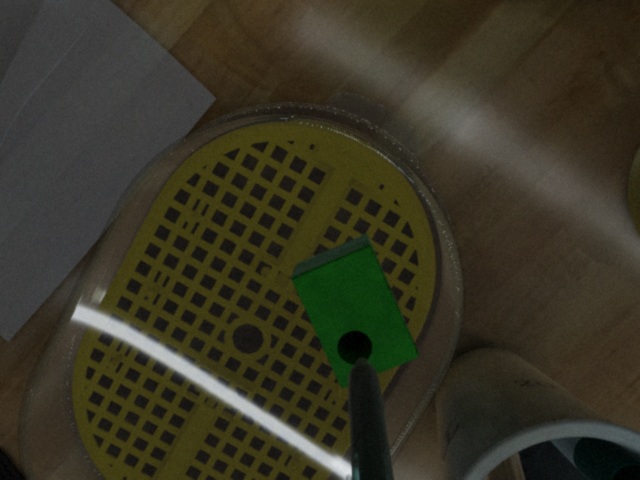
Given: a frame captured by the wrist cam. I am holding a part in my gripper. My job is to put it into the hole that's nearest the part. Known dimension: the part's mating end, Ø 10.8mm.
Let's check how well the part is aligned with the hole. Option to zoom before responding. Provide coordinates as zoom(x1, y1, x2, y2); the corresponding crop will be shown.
zoom(310, 300, 420, 410)
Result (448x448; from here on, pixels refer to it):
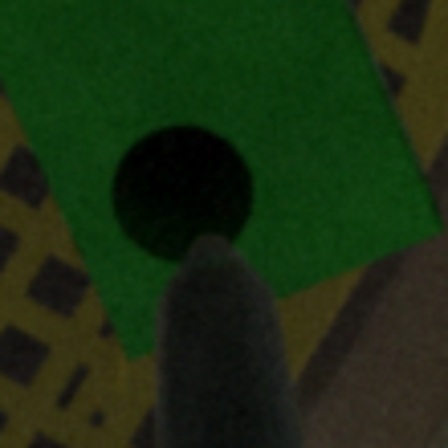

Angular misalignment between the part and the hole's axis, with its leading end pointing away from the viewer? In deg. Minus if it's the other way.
0

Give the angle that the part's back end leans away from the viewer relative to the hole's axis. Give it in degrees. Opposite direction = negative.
0

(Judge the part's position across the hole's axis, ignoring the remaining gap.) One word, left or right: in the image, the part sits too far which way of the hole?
right

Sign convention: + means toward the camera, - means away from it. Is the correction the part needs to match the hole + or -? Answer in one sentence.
The correction is +.

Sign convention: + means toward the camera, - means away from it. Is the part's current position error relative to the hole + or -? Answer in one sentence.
The error is -.

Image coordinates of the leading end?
[211, 247]

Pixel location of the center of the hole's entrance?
[182, 194]

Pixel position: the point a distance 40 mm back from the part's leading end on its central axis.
[226, 421]

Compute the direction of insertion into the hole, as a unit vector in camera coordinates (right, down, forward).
[0.03, -0.15, 0.99]

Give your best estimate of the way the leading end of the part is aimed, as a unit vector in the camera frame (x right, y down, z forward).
[0.03, -0.15, 0.99]

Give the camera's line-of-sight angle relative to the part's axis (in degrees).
19°

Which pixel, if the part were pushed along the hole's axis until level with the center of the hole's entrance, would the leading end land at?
[208, 225]
